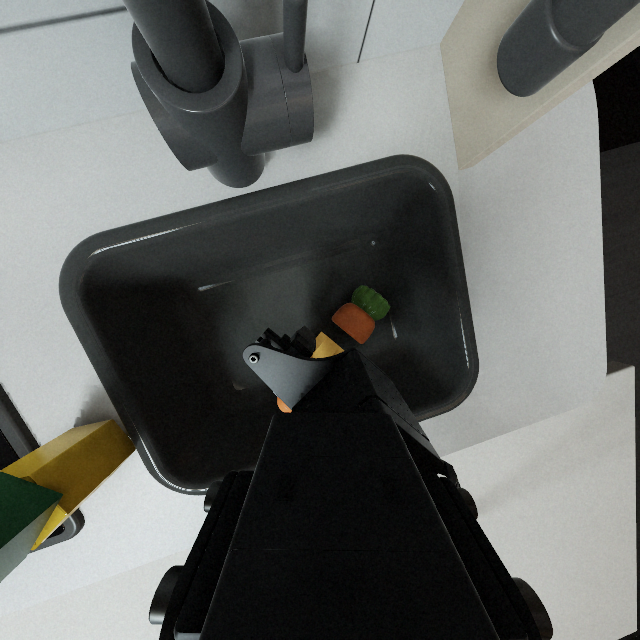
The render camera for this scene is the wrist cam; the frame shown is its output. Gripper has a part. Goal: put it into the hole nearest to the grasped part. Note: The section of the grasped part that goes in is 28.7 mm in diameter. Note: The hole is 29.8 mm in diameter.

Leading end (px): (336, 343)
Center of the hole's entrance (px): (346, 332)
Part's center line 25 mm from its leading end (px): (316, 367)
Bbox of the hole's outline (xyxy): [332, 321, 359, 342]
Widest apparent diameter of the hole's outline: 34 px
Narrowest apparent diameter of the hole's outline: 0 px
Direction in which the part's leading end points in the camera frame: [0.64, -0.77, 0.05]
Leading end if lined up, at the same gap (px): (337, 342)
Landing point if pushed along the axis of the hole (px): (345, 331)
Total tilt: 5°
